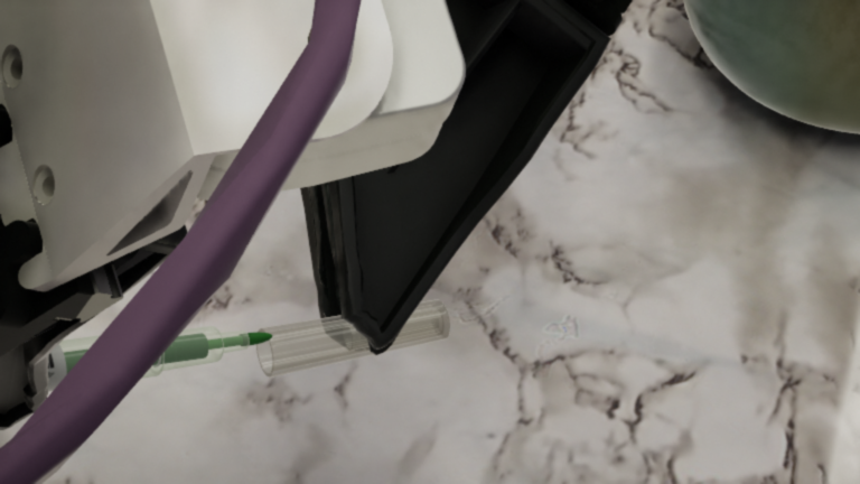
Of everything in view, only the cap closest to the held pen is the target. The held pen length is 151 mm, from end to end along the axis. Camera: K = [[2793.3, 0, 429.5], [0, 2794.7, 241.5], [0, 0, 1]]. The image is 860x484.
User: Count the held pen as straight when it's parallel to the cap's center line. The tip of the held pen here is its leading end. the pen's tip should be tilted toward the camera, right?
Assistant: yes
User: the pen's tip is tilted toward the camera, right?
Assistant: no
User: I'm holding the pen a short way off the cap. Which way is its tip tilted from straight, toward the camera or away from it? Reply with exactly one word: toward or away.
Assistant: away
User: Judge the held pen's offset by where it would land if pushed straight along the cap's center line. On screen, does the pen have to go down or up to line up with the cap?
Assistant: Down
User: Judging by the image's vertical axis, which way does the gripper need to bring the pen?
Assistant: Down
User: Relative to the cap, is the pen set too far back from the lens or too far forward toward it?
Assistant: Too far forward toward the lens, 7.4 mm.
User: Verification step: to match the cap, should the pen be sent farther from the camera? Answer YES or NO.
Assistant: YES
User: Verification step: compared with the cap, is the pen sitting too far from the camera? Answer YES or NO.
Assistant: NO
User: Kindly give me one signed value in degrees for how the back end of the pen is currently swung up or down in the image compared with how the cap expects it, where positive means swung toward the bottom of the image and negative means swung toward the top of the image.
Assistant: -3°
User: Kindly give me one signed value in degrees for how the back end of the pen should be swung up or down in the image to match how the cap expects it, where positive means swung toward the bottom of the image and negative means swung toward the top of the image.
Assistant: +3°
